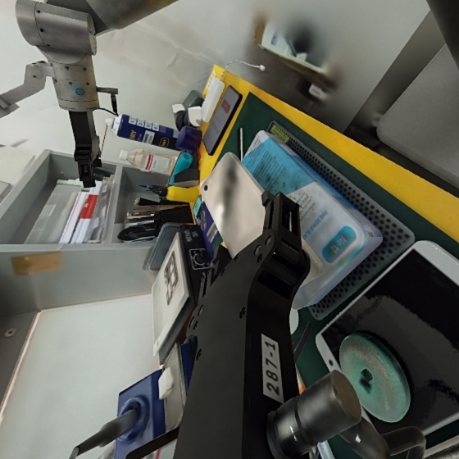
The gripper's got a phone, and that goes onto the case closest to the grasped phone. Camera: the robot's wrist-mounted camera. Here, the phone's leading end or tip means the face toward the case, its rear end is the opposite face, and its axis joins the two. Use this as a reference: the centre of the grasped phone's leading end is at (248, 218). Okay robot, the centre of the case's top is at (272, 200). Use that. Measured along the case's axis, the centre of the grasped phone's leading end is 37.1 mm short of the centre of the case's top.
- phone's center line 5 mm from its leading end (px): (244, 218)
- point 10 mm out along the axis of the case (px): (265, 199)
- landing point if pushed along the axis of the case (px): (274, 220)
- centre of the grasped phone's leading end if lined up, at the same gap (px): (246, 197)
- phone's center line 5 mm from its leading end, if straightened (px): (243, 218)
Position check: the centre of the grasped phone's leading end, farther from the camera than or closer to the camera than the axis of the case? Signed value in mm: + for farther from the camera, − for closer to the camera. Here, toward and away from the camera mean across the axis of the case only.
-6
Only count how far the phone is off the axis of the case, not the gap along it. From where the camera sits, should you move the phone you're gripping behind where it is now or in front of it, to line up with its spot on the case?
Behind
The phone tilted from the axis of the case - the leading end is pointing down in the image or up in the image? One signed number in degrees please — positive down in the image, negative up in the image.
1
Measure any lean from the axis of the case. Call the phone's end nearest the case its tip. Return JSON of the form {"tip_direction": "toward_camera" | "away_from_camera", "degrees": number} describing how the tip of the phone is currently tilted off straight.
{"tip_direction": "away_from_camera", "degrees": 14}
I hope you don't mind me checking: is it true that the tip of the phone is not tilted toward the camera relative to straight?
Yes
